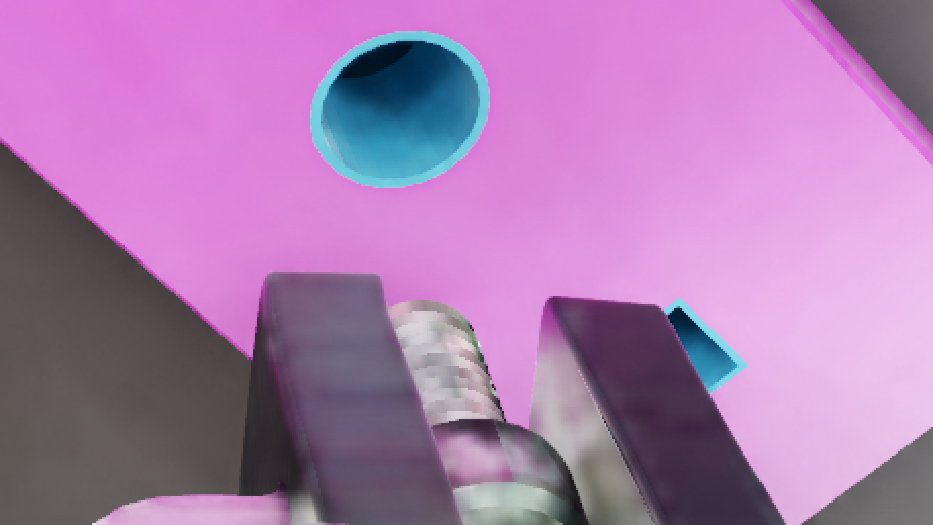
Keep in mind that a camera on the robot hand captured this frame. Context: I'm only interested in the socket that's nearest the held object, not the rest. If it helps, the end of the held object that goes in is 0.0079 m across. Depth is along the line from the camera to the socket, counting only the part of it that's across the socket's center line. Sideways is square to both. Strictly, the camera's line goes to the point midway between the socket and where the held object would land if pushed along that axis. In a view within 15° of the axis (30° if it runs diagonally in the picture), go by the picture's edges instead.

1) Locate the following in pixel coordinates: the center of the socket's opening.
(400, 110)

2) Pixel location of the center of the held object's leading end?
(416, 353)

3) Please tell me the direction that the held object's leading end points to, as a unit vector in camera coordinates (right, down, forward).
[-0.04, -0.36, 0.93]

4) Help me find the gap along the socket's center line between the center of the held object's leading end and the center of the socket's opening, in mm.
25.5

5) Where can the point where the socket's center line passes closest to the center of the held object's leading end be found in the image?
(500, 322)

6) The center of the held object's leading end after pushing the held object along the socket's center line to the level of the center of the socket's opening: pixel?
(327, 138)

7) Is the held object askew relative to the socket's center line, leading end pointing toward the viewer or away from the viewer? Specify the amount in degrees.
6 degrees away

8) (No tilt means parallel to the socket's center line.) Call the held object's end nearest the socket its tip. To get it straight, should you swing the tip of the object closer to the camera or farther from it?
closer
